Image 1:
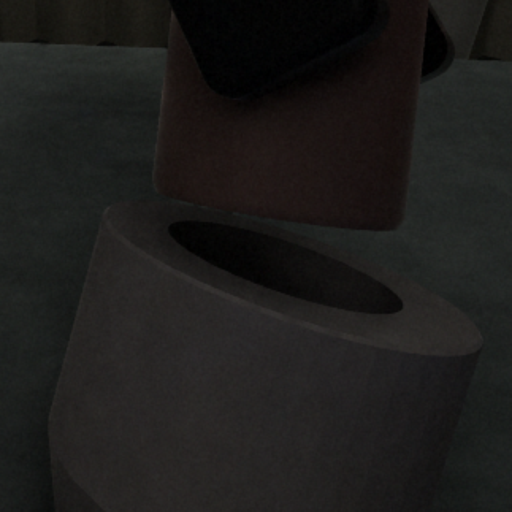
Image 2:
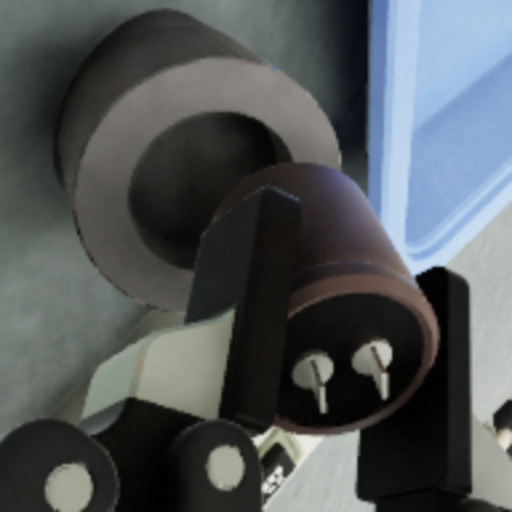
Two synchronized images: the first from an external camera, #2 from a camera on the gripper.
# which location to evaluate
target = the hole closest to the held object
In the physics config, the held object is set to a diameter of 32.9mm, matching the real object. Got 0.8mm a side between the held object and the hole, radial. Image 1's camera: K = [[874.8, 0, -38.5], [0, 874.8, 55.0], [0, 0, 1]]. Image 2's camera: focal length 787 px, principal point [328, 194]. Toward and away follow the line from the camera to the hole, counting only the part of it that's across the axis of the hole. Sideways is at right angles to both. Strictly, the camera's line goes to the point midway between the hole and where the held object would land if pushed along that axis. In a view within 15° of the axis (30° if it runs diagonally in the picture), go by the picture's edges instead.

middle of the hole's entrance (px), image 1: [280, 262]
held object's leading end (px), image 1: [271, 207]
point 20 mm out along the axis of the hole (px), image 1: [317, 136]
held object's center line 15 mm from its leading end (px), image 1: [283, 99]
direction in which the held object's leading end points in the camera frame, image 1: [-0.12, 0.99, -0.04]
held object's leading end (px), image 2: [290, 233]
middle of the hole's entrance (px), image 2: [216, 194]
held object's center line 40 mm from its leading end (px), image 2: [345, 370]
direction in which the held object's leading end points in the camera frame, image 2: [-0.25, -0.49, 0.83]
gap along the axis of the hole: 10.0 mm
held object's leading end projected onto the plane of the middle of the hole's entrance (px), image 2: [274, 214]
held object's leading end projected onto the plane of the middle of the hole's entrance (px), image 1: [252, 275]

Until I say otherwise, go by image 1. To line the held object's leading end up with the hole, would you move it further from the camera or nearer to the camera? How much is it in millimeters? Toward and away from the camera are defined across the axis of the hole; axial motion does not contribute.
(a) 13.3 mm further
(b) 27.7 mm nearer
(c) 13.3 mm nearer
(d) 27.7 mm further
a

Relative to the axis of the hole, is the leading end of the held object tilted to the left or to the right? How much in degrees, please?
right, 9 deg

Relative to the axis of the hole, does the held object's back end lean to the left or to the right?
left

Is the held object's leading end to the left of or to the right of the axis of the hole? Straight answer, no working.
left

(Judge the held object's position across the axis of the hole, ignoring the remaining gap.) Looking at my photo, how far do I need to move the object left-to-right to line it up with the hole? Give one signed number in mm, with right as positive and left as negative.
+3.2 mm

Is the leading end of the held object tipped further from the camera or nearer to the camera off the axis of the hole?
nearer

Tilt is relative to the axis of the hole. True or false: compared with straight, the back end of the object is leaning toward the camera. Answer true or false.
false

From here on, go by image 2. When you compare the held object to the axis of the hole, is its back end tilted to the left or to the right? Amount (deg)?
left, 7 deg
